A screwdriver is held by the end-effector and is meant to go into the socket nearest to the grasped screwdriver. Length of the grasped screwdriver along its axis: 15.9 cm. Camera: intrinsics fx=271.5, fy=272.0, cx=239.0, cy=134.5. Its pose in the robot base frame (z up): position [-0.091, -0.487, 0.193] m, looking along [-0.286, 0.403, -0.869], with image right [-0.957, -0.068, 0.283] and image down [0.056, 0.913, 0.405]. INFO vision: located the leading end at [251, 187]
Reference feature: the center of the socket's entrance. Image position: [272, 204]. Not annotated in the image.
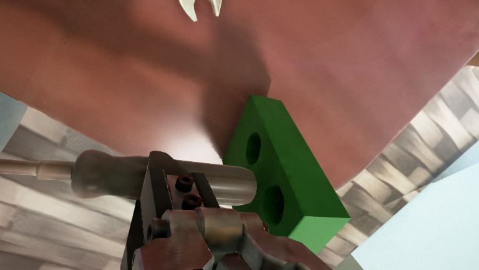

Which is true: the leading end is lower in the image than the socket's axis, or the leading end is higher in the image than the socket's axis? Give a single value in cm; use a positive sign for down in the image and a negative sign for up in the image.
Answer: -0.82

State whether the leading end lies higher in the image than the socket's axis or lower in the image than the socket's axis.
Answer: higher

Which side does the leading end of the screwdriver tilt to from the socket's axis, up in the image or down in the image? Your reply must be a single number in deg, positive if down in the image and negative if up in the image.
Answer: 0

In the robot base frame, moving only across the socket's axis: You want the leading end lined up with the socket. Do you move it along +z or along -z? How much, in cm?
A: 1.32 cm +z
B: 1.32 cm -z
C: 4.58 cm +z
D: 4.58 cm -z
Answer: A

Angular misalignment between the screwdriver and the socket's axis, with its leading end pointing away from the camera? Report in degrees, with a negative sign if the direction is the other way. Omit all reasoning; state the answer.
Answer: 6

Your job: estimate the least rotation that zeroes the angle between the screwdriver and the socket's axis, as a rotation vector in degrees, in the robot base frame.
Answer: [1, 5, 3]

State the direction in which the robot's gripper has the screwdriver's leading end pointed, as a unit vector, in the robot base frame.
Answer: [-0.96, 0.27, -0.09]

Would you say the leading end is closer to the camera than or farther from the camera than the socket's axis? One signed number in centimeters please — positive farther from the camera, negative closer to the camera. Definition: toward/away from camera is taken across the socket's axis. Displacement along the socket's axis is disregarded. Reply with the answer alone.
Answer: 1.04

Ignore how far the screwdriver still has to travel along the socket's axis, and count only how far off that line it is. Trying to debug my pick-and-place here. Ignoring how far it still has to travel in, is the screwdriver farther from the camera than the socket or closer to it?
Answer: Farther

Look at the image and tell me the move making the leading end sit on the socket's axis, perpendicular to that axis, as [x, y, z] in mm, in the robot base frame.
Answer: [0.2, 0.9, 13.2]

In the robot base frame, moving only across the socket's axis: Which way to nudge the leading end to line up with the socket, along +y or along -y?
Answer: +y
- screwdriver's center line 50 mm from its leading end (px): [159, 179]
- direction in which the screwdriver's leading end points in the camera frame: [0.87, 0.16, 0.46]
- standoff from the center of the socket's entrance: 0.79 cm
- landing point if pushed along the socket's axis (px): [264, 188]
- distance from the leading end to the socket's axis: 1.33 cm
